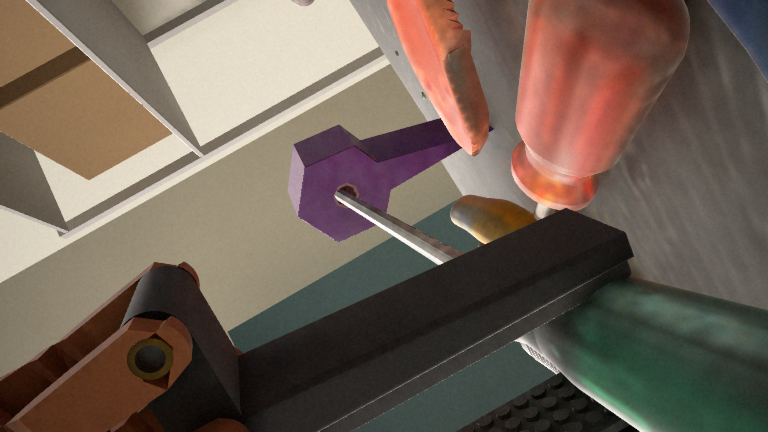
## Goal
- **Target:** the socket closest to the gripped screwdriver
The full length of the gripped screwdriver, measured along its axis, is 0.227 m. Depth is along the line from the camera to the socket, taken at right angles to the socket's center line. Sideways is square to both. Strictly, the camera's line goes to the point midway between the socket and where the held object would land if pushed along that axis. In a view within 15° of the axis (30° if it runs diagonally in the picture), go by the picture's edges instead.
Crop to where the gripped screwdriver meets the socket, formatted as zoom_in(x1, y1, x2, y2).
zoom_in(290, 130, 400, 240)
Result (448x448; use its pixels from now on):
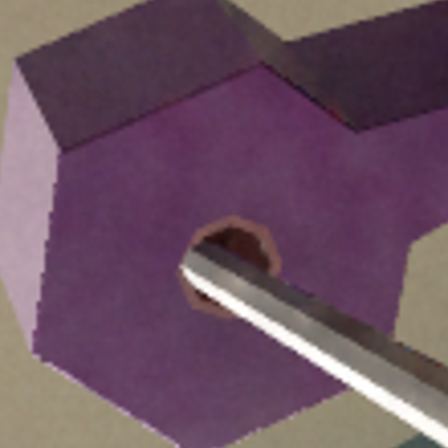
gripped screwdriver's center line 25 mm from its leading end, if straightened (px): (259, 361)
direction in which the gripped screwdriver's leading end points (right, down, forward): [-0.34, -0.16, 0.93]
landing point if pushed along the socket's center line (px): (180, 222)
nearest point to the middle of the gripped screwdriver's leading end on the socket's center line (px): (255, 310)
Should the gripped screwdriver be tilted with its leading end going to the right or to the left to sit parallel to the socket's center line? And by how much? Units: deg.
10° right
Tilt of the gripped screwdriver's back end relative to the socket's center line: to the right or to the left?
right
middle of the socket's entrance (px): (230, 267)
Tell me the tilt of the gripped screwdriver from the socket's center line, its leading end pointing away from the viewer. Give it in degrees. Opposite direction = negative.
+10
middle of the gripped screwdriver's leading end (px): (204, 264)
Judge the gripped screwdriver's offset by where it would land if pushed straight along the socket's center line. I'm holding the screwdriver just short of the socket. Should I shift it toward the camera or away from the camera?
I should shift it away from the camera.
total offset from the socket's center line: 7.9 mm
